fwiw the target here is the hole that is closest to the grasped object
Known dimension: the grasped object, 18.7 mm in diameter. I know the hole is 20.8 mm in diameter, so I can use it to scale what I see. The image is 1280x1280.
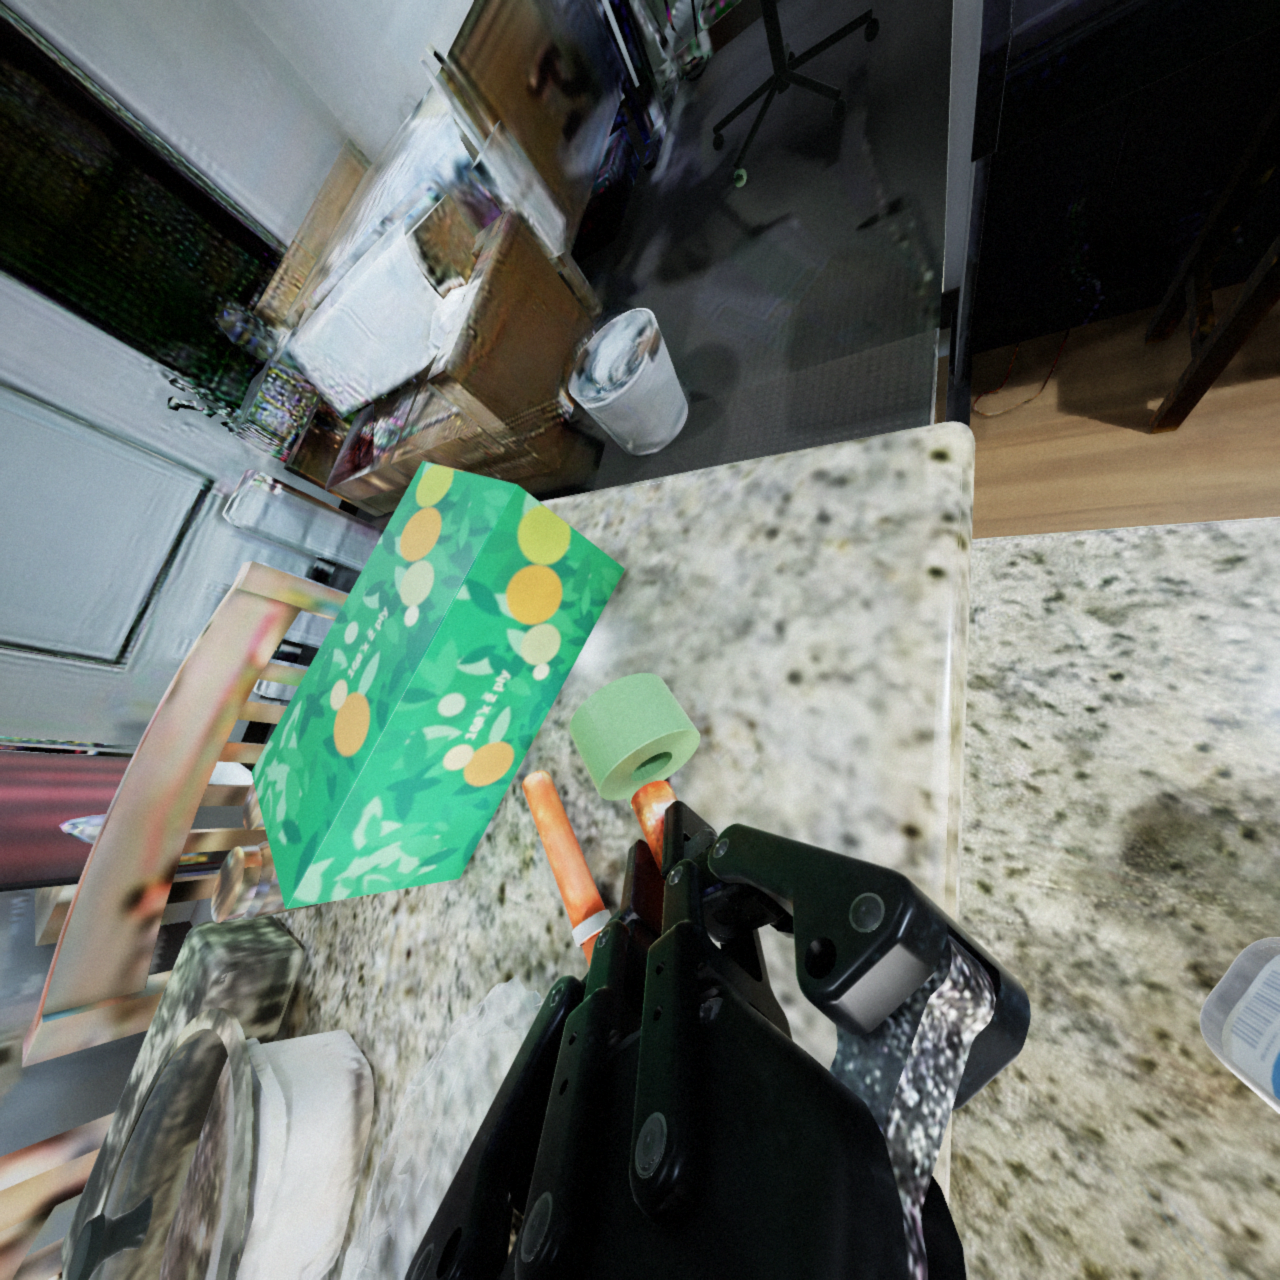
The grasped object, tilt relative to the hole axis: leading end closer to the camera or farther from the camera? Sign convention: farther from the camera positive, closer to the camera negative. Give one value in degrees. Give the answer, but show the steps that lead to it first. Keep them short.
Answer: If it were straight, the grasped object would be seen about 73° from end-on
It's seen about 60° from end-on
Its tail end leans 73 - 60 = 13° closer to the camera, so its leading end points farther from the camera
Answer: 13

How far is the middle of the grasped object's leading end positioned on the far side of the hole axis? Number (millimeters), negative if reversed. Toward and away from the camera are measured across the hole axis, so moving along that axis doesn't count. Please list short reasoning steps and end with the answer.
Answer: Leading end at (651, 795), hole at (652, 766)
Gap along the axis ≈ 9.5 mm
Pushed straight in, it lands at (640, 776)
Its miss has a component of 2.5 px farther from the camera
Scale that way ≈ 0.79 px/mm
Offset = 2.5 / 0.79 = 3.2 mm
Answer: 3.2

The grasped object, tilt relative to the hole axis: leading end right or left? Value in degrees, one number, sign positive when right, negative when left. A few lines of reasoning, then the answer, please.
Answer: Leading end at (651, 795)
10 mm back along its center line: (660, 815)
If it were straight, that would be at (663, 816)
The difference has a component of 1.3 px left
At about 2.45 px/mm, that's 1.3 / 2.45 = 0.5 mm
Its tail end leans asin(0.5 / 10) = 3° that way, so its leading end points right
Answer: 3

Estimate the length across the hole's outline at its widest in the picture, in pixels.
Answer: 48

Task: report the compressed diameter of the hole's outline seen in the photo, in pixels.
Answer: 17

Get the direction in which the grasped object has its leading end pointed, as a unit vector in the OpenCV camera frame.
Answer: [-0.37, -0.55, 0.75]

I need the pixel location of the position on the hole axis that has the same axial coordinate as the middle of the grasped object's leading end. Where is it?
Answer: (662, 785)
